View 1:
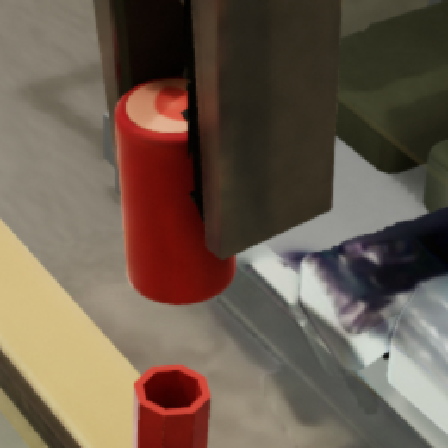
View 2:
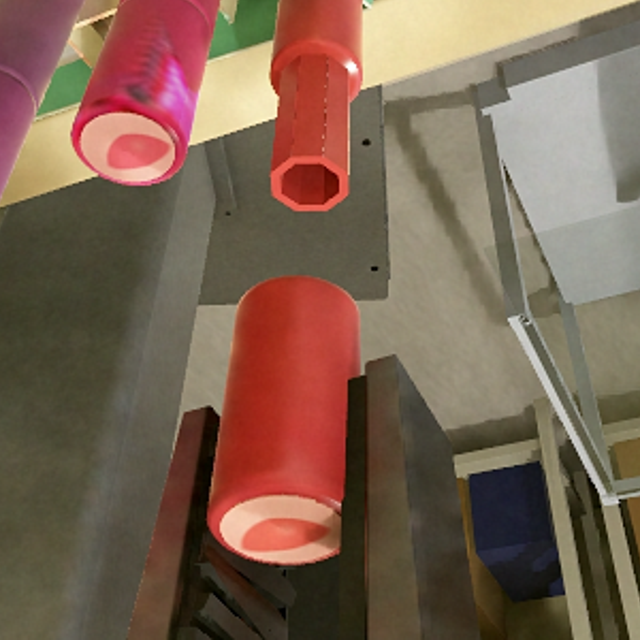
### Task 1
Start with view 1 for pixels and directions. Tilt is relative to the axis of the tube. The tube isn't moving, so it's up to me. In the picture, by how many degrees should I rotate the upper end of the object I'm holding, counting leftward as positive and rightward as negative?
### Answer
-4°
